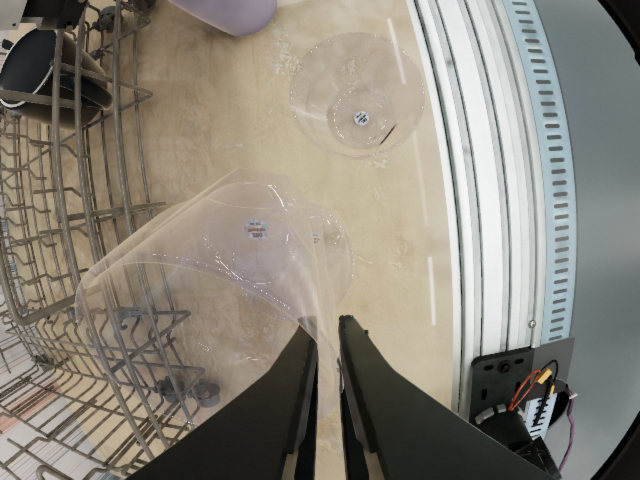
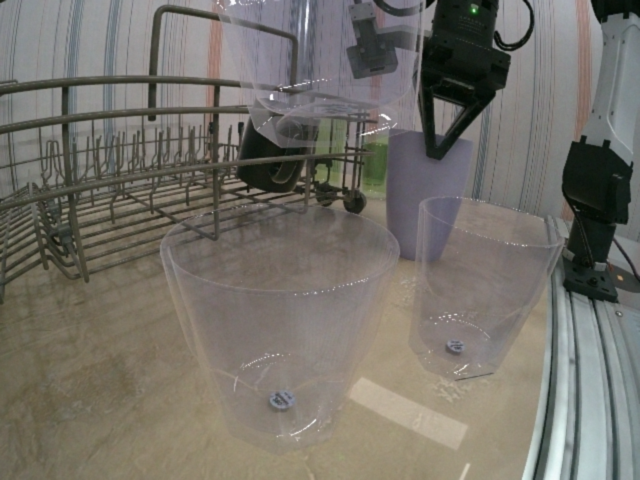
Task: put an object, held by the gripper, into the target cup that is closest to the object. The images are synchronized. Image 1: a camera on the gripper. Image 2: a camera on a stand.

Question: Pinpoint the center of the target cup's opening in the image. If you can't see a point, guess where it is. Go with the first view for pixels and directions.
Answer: x=289, y=263
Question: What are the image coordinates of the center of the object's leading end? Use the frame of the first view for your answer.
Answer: x=257, y=226
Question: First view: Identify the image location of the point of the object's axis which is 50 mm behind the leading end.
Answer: x=230, y=290
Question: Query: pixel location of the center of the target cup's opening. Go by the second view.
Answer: x=279, y=232
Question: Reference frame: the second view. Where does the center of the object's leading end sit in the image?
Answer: x=337, y=117
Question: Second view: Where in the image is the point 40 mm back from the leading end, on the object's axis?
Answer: x=326, y=16
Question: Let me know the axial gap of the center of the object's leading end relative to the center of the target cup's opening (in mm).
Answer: 40.5 mm
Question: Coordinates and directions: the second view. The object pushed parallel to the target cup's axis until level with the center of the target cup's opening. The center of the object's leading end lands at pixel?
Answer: x=331, y=215
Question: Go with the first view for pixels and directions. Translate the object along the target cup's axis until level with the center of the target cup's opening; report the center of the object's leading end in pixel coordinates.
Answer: x=281, y=217
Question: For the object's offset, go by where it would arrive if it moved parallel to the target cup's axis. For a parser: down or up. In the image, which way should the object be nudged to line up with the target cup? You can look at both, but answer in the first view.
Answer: down
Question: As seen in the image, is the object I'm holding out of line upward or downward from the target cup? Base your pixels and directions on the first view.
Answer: upward
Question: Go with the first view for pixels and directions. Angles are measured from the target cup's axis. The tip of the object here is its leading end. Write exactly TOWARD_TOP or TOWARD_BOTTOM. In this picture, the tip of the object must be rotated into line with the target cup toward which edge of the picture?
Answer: TOWARD_BOTTOM
